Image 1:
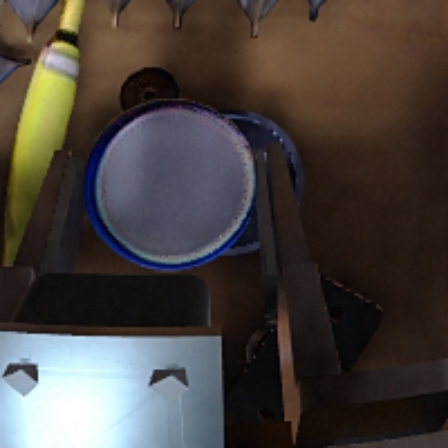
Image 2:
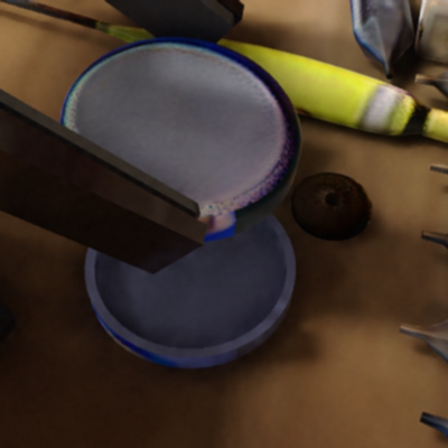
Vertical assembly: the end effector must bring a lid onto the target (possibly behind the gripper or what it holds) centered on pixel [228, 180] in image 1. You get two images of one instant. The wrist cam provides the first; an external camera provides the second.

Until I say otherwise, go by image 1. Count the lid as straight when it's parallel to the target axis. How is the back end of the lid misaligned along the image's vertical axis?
Tilted up
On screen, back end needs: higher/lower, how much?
Lower, 4.7°
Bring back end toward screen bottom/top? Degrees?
Toward screen bottom, 4.7°
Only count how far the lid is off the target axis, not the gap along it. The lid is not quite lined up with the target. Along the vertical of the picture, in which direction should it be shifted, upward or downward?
Upward
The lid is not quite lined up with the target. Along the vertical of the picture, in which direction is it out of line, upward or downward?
Downward
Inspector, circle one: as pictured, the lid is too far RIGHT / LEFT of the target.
Left
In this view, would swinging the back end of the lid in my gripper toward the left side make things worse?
No
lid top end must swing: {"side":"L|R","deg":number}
{"side":"L","deg":2.1}
